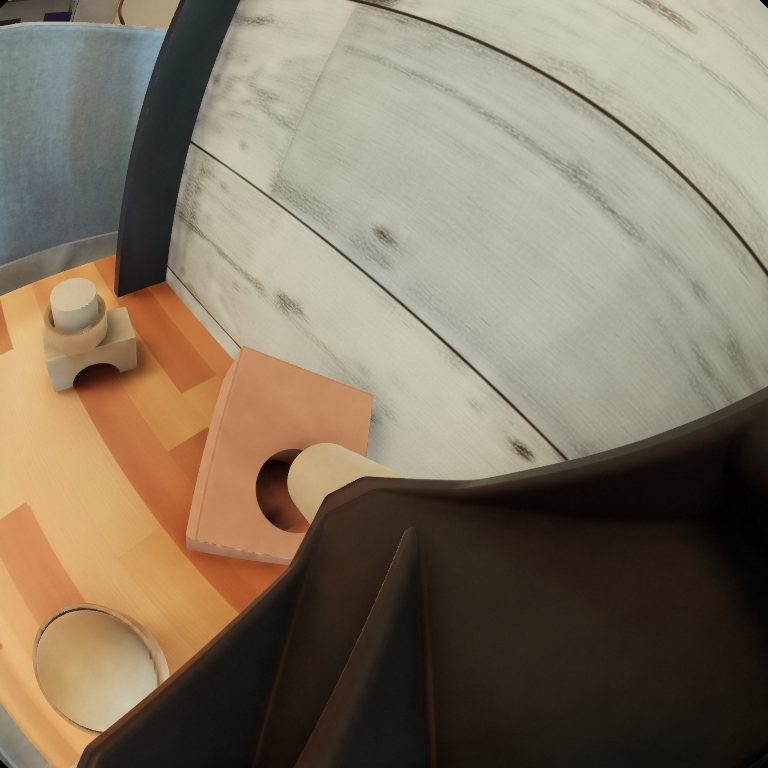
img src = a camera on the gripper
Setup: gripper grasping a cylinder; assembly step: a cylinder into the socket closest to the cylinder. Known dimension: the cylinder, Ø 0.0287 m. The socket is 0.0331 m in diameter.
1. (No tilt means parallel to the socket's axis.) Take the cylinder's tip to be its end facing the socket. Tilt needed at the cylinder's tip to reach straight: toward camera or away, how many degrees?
Toward, 12°
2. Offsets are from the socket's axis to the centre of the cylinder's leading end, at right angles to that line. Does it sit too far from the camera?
Yes.
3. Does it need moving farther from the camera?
No.
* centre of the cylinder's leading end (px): [324, 480]
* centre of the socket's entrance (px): [296, 490]
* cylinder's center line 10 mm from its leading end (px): [333, 487]
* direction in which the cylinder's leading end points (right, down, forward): [-0.44, -0.01, 0.90]
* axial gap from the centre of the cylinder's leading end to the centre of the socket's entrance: 9.6 mm
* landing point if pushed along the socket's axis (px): [314, 482]
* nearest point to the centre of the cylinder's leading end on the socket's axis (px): [306, 488]
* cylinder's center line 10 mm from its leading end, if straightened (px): [336, 477]
